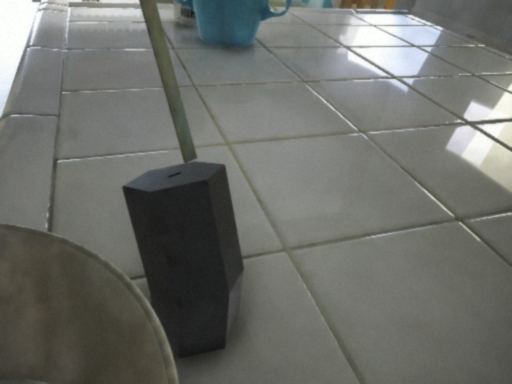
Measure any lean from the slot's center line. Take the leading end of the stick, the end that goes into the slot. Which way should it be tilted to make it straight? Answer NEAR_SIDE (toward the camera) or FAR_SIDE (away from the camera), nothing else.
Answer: NEAR_SIDE
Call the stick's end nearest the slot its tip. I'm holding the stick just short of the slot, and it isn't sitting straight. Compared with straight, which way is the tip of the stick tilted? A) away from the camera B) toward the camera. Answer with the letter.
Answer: A
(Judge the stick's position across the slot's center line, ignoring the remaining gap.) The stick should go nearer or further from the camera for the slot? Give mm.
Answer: Further, 5.5 mm.
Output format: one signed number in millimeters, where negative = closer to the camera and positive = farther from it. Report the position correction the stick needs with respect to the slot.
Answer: 5.5
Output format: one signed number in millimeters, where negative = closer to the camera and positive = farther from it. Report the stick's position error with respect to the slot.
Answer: -5.5
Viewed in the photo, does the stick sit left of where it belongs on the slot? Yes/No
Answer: No
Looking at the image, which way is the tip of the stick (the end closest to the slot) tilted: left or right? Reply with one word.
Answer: right
